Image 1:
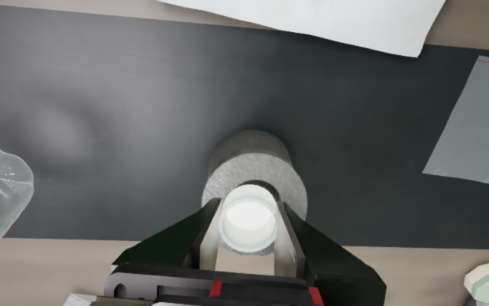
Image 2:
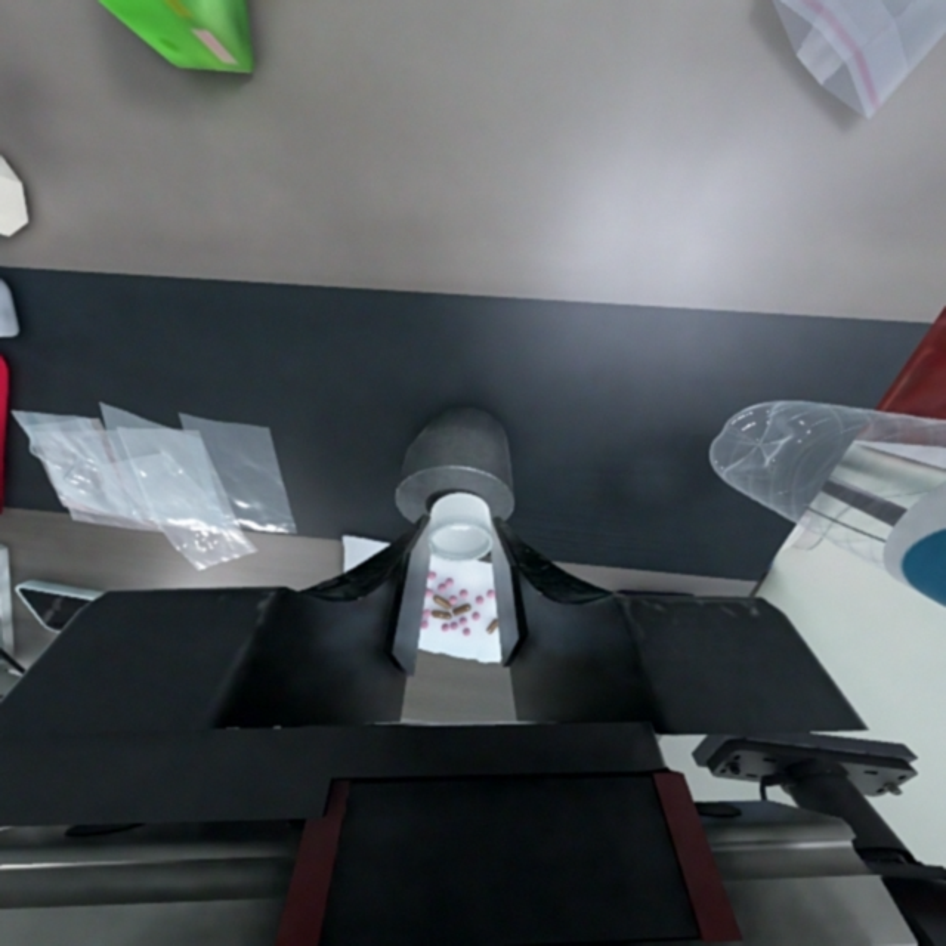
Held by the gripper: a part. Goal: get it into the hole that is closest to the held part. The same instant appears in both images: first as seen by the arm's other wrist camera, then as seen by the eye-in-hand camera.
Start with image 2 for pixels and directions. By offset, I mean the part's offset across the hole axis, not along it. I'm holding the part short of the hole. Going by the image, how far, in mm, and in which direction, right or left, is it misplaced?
3.0 mm, right

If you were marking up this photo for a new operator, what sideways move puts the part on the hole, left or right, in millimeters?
Left, 3.0 mm

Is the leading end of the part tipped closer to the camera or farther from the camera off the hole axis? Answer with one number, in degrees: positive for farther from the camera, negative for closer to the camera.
+8

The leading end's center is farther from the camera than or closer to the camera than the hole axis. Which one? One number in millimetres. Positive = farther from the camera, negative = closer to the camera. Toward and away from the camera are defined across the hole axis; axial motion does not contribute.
-0.3
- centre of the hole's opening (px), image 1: [254, 206]
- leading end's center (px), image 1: [249, 207]
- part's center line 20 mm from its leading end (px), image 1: [249, 224]
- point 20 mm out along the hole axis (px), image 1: [256, 217]
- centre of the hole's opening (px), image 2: [455, 506]
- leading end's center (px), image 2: [460, 512]
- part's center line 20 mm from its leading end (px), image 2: [459, 543]
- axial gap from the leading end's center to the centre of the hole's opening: 3.5 mm
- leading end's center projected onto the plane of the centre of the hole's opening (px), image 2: [460, 506]
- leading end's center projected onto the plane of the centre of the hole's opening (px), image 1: [249, 205]
